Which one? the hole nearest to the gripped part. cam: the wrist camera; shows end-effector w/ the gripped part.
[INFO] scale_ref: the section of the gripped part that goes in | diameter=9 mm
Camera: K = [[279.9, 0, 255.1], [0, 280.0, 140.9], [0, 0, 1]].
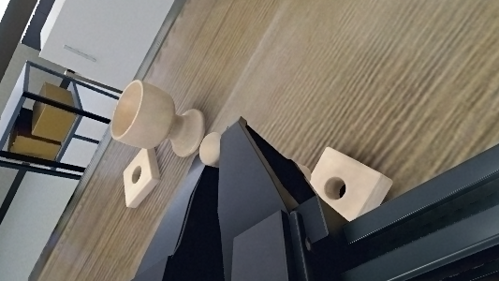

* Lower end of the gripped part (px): [301, 176]
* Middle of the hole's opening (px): [334, 188]
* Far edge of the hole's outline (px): [324, 184]
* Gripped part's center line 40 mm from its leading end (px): [233, 155]
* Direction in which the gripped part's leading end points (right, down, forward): [0.61, 0.25, 0.75]
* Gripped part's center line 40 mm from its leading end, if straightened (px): [227, 149]
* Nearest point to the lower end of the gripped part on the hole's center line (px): [310, 178]
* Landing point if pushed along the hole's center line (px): [326, 186]
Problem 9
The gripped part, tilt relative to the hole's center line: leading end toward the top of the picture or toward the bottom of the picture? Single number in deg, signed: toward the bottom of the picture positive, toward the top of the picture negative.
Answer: -1.3
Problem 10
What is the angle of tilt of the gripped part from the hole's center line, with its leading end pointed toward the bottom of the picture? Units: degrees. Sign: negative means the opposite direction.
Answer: -1.3
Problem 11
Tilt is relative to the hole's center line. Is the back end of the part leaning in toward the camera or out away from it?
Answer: toward
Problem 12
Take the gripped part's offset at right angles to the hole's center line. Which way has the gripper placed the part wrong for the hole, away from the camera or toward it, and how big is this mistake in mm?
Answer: Away from the camera, 4.1 mm.
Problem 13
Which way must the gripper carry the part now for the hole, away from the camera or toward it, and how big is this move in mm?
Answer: Toward the camera, 4.1 mm.
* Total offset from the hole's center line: 4.1 mm
